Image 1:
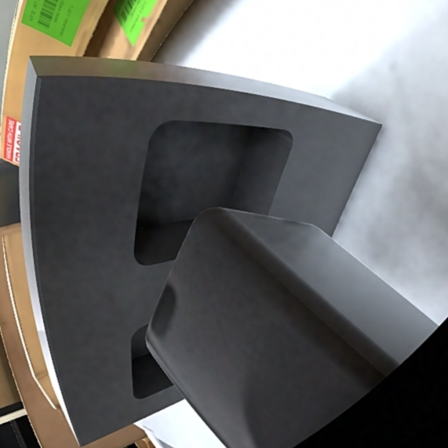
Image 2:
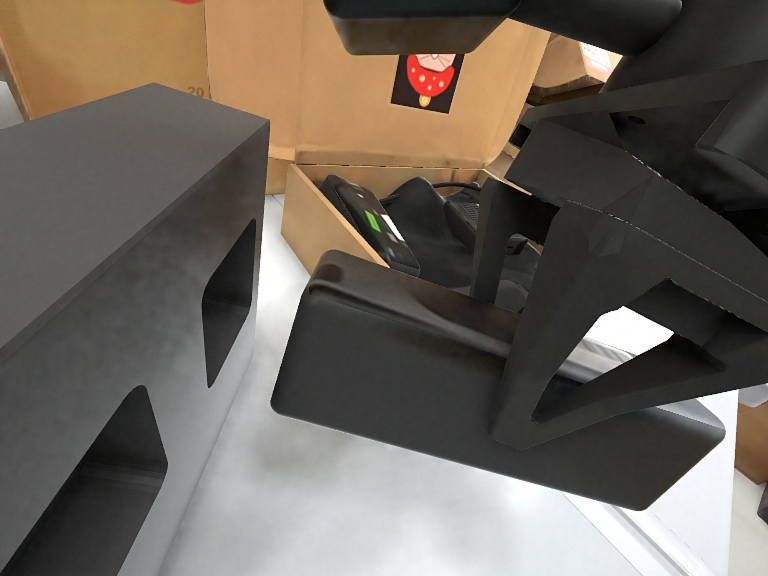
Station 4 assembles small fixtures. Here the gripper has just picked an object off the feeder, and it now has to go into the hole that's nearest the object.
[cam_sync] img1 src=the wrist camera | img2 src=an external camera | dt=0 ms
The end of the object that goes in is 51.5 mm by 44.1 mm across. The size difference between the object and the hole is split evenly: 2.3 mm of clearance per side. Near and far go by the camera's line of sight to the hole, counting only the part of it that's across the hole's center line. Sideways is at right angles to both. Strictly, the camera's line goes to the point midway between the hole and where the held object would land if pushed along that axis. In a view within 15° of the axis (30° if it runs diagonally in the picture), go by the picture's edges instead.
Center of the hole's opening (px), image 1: (216, 193)
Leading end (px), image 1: (229, 274)
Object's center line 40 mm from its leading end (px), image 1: (329, 371)
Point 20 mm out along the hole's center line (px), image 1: (250, 223)
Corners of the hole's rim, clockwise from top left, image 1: (153, 119), (298, 131), (259, 242), (132, 269)
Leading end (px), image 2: (296, 323)
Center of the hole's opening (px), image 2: (232, 302)
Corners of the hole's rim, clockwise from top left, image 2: (257, 211), (251, 308), (208, 394), (200, 291)
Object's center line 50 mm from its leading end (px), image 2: (424, 361)
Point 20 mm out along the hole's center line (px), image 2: (283, 314)
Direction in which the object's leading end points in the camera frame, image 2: [-0.94, -0.31, -0.15]
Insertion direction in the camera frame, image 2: [-0.96, -0.25, -0.15]
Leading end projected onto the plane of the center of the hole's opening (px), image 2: (219, 305)
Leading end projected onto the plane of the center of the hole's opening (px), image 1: (184, 227)

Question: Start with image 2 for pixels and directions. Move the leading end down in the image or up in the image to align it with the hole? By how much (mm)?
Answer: Up, 2.1 mm

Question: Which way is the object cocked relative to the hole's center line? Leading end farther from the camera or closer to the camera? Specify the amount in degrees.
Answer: Closer, 0.7°

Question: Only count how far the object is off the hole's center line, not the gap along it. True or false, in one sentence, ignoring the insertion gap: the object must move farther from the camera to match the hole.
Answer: True, it must move farther from the camera.

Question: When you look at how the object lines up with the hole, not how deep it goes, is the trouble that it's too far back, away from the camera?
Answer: No

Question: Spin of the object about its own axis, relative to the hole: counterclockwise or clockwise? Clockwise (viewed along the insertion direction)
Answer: Clockwise

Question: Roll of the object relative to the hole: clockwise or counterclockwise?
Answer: Clockwise

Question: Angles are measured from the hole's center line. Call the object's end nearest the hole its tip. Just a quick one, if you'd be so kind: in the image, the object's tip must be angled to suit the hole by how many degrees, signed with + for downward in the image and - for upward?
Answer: +3.6°

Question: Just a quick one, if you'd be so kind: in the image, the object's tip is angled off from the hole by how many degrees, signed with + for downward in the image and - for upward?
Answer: -3.6°

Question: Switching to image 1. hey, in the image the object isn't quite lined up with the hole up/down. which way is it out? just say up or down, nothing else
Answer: down
